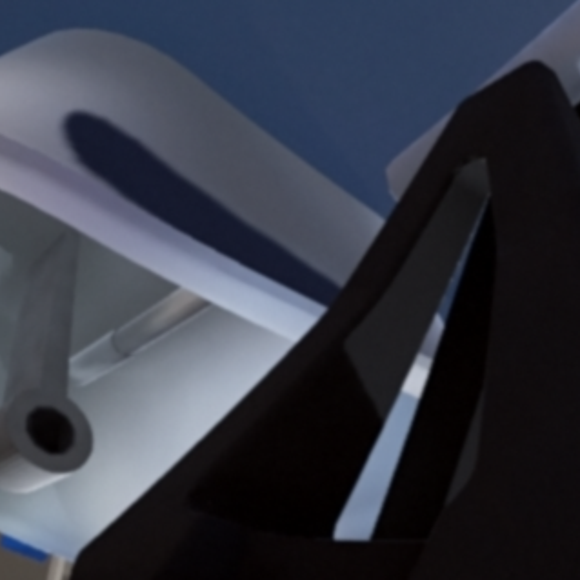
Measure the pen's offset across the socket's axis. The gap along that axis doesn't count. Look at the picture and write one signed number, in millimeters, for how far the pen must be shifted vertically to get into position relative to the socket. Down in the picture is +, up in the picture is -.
+4.5 mm
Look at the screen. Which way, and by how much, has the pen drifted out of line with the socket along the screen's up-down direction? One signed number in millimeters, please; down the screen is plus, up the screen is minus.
-4.5 mm
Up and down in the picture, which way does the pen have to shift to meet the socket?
Down
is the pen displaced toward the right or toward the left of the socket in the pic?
toward the right
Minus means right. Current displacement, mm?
-2.2 mm
